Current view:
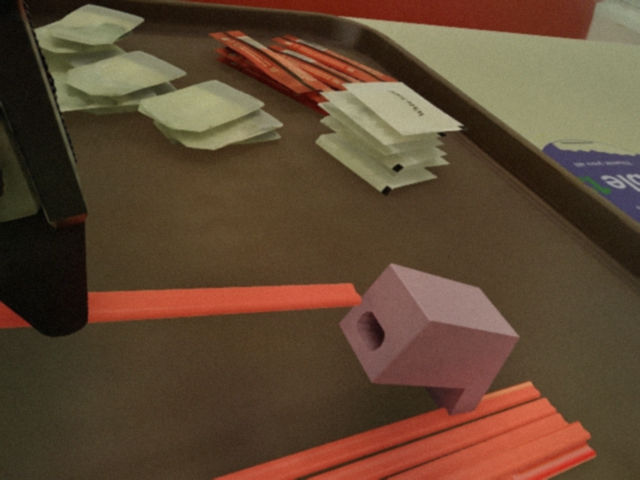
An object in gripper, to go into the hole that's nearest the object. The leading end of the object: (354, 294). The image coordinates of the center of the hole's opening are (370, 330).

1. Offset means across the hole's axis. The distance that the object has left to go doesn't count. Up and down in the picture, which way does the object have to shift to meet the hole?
Down
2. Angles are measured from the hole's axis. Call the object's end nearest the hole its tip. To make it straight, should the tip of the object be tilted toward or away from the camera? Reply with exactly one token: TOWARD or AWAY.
AWAY
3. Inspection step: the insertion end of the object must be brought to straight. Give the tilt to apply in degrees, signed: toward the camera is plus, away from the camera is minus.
-8°
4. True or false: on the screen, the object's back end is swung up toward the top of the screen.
False
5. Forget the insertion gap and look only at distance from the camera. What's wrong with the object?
Too close to the camera.
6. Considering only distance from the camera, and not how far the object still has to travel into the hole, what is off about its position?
It is too close to the camera
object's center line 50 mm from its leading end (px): (154, 304)
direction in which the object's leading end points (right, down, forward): [0.83, 0.02, 0.56]
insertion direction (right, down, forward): [0.73, 0.21, 0.66]
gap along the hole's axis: 10 mm
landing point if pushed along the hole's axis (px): (380, 299)
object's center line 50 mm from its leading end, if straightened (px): (173, 256)
